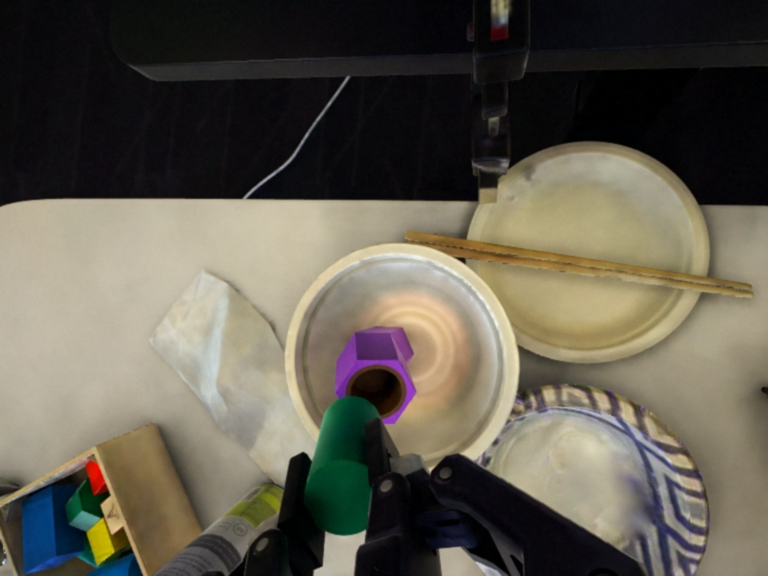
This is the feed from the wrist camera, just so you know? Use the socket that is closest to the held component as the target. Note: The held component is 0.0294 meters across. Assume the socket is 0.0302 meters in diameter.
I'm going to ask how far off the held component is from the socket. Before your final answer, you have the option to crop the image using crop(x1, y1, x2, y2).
crop(250, 270, 510, 530)
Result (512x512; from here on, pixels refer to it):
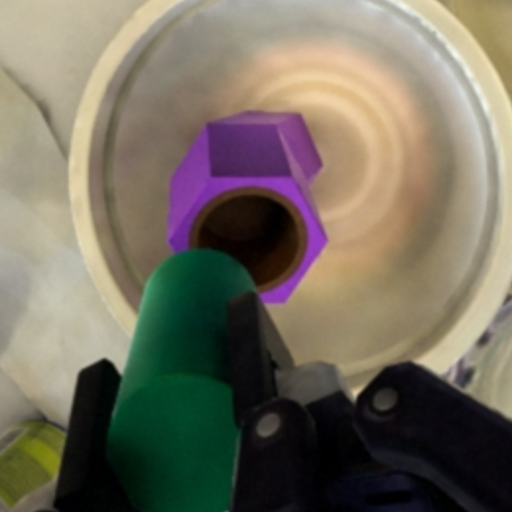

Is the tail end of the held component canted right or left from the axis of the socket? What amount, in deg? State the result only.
Left, 2°

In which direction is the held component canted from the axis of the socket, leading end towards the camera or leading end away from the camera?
Away

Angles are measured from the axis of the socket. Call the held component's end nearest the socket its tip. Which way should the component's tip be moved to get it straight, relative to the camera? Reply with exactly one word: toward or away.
toward

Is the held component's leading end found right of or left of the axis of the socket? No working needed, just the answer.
Left

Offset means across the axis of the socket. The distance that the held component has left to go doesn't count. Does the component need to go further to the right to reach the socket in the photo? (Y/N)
Y
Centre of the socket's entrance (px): x=248, y=241
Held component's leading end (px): x=200, y=302
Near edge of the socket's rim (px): x=244, y=194
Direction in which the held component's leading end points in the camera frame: [-0.04, -0.12, 0.99]
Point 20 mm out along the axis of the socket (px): x=254, y=277
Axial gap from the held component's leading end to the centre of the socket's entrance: 31 mm
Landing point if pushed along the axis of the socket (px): x=199, y=244
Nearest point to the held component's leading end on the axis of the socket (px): x=257, y=299
